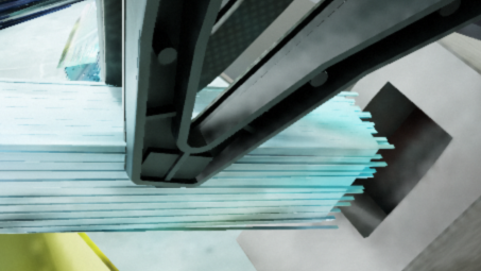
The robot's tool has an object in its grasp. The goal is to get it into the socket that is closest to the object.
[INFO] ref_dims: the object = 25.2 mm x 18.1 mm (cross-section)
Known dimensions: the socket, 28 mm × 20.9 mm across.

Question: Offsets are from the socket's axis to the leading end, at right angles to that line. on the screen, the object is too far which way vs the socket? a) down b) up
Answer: a
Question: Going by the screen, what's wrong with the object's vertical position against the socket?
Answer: It's low
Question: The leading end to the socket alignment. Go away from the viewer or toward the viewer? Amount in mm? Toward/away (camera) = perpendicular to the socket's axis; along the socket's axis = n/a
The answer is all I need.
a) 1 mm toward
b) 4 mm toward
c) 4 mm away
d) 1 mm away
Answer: b
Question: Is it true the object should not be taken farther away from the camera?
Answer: Yes
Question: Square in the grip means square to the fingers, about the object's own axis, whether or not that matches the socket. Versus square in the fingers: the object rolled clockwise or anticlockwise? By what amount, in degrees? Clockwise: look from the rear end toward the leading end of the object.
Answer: clockwise, 1°
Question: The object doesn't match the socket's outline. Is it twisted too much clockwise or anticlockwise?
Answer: clockwise
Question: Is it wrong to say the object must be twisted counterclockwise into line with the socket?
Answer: No
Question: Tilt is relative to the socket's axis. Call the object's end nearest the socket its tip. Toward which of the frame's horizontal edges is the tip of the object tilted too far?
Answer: Toward the top edge
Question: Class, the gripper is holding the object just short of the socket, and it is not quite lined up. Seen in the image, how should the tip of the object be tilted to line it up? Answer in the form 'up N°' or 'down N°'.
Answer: down 5°
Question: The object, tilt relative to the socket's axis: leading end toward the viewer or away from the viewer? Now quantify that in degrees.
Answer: toward, 14°
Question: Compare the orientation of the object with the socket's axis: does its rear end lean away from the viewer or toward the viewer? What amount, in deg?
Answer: away, 14°
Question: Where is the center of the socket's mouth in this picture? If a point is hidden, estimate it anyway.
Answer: [376, 160]
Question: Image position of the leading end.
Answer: [348, 162]
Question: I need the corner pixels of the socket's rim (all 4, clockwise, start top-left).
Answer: [387, 80], [458, 141], [365, 239], [309, 176]
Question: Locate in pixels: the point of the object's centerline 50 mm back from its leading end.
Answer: [136, 162]
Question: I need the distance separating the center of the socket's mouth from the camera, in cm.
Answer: 14.6 cm
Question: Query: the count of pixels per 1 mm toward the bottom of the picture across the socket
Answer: 4.6
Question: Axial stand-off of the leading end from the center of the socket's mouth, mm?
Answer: 4 mm
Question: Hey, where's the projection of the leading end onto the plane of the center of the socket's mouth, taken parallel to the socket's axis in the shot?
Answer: [360, 164]
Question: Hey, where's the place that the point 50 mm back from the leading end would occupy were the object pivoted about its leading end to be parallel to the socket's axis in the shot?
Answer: [170, 145]
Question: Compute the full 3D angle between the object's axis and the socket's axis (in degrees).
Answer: 14°
